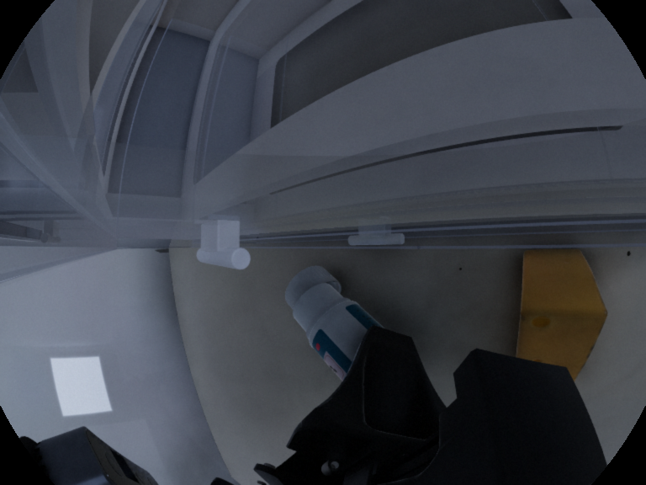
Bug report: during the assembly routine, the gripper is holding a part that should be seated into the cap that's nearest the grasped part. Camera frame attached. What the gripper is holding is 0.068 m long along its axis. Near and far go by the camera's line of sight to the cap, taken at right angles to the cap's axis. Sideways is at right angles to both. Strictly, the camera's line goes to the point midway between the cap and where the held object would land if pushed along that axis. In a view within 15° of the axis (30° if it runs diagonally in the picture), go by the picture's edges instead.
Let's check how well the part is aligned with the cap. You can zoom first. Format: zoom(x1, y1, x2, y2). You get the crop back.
zoom(250, 230, 410, 390)
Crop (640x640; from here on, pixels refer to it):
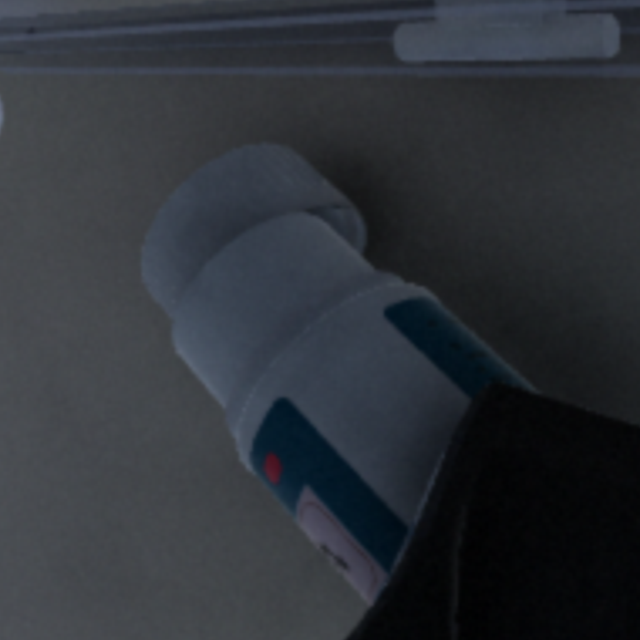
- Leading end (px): x=255, y=292
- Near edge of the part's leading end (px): x=217, y=253
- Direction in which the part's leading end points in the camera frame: [-0.61, -0.49, 0.62]
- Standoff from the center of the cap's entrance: 2.9 mm
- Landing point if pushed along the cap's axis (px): x=244, y=280

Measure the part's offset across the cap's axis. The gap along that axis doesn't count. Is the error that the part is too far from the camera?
No

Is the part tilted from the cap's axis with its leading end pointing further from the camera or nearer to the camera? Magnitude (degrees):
Further, 1 degree
